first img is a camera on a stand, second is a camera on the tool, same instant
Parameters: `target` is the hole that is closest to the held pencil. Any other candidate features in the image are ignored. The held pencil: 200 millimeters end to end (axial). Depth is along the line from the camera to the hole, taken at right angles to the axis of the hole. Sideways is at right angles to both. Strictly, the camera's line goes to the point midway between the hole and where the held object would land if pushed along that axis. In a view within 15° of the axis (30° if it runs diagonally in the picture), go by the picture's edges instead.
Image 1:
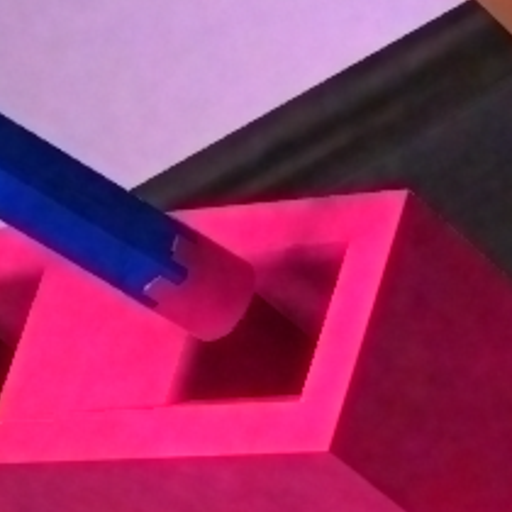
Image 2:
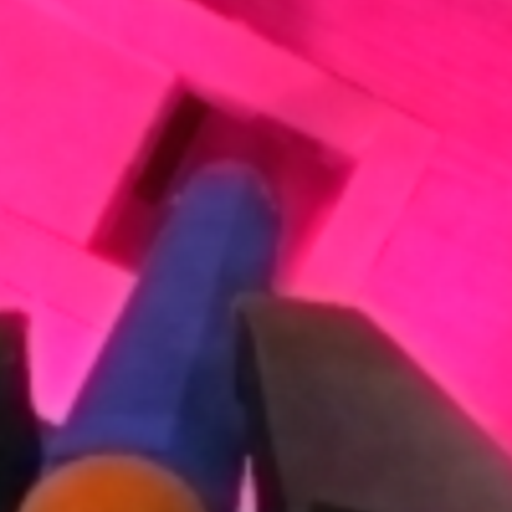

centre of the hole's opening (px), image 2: [221, 205]
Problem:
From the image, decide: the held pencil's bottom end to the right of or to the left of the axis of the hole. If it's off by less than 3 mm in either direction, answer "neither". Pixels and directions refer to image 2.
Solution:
neither
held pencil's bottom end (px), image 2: [227, 212]
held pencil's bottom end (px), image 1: [229, 303]
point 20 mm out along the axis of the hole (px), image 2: [249, 232]
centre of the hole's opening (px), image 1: [256, 324]
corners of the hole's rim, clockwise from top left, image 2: [181, 72], [353, 163], [260, 336], [88, 247]
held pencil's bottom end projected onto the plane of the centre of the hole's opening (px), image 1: [255, 324]
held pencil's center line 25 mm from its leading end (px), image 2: [219, 236]
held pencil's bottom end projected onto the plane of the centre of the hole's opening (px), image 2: [220, 205]
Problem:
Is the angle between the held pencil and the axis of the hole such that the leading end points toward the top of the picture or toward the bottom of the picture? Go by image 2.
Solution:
down
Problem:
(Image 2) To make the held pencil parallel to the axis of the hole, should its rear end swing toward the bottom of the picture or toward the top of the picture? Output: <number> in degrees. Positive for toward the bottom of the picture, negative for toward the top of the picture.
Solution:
+2
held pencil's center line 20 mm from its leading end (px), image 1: [100, 226]
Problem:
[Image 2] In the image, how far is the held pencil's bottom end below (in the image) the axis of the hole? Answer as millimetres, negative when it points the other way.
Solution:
0.0
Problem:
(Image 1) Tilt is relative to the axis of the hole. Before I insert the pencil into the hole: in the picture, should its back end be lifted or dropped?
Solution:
Lifted
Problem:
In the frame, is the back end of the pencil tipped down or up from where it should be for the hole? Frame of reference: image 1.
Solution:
down
